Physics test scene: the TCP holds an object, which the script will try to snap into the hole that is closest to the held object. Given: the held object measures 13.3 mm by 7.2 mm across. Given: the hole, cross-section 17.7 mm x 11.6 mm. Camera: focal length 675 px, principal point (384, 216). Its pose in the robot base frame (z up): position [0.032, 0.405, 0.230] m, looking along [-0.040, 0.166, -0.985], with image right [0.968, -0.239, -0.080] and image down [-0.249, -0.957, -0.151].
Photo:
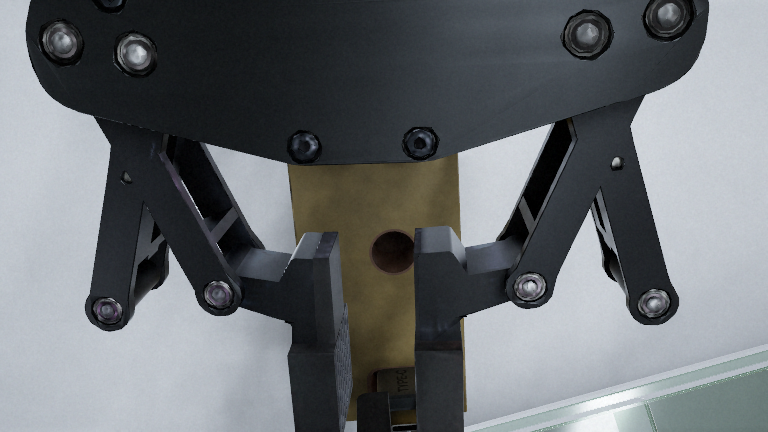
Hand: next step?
Tilt the object's back end 5° away from the viewer, pivoting on its leading end. Move the object 3.2 mm away from the viewer. Then slide it straight in.

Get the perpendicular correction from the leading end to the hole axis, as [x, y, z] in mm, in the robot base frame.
[-0.3, -2.9, -1.4]

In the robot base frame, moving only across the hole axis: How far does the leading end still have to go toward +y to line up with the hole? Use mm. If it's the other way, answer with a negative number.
-2.9
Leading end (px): (401, 379)
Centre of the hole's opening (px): (402, 386)
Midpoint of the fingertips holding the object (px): (405, 417)
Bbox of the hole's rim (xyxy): [369, 365, 435, 407]
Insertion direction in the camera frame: [-0.04, -0.29, 0.96]
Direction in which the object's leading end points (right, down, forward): [-0.03, -0.21, 0.98]
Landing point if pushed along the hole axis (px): (400, 376)
